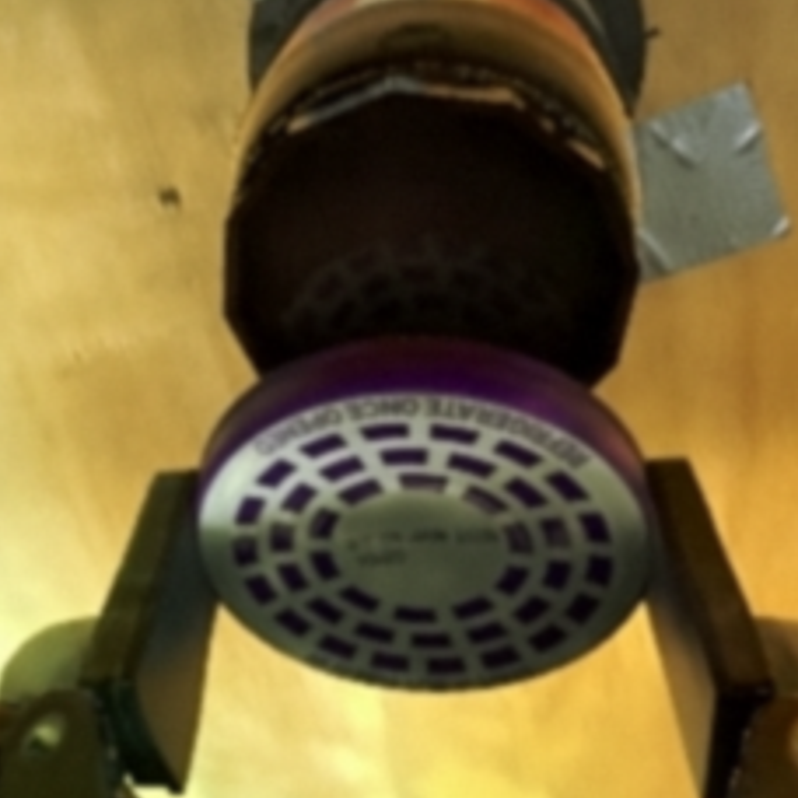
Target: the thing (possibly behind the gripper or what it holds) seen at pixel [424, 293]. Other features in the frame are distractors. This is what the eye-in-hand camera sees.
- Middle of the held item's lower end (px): (420, 510)
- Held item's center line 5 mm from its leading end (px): (419, 537)
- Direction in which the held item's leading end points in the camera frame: [0.09, -0.55, 0.83]
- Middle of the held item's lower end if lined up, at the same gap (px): (422, 326)
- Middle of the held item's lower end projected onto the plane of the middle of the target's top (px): (421, 469)

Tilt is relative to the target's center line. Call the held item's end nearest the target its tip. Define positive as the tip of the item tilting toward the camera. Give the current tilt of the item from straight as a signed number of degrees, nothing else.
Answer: 7

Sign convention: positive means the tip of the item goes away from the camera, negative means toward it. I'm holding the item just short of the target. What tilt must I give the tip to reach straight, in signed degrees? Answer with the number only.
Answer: 7

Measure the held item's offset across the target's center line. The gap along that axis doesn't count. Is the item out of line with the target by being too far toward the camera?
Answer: No

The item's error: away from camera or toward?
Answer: Away from the camera.
